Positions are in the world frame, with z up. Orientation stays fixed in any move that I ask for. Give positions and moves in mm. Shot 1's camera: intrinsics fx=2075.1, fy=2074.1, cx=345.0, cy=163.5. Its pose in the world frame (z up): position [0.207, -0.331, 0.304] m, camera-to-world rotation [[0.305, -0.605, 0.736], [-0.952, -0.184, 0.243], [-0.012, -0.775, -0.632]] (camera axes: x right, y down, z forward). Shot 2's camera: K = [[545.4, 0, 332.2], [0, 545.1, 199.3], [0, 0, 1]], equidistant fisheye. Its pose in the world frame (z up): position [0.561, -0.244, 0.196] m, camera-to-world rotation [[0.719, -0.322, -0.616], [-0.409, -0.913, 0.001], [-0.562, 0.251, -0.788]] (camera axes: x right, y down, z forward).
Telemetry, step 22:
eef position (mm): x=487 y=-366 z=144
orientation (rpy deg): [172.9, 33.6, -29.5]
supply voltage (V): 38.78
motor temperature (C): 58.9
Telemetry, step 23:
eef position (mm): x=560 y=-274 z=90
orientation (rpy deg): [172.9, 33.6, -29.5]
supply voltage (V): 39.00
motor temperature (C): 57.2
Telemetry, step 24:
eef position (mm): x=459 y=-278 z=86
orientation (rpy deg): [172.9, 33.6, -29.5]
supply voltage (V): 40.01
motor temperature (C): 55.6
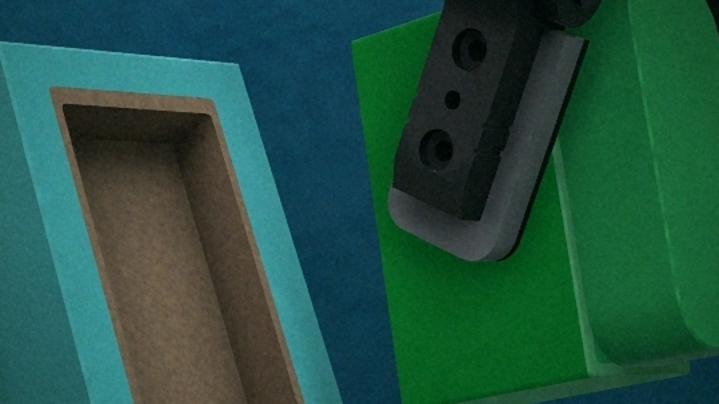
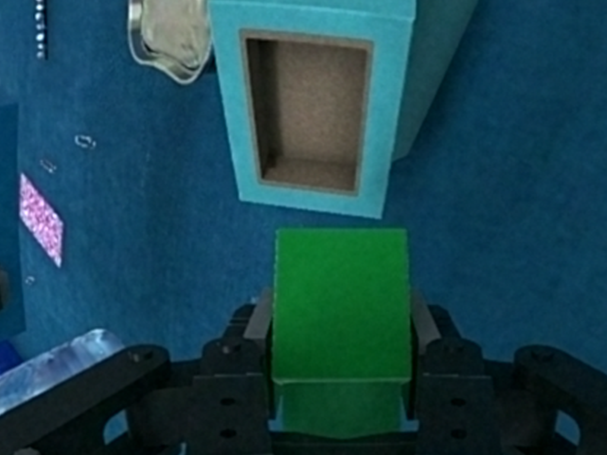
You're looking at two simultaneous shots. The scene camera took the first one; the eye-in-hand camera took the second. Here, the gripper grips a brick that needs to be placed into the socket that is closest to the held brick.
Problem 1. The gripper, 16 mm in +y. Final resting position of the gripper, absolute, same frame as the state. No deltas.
x=459 y=-262 z=86

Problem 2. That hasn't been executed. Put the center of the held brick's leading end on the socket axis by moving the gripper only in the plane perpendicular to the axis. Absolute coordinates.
x=455 y=-263 z=100
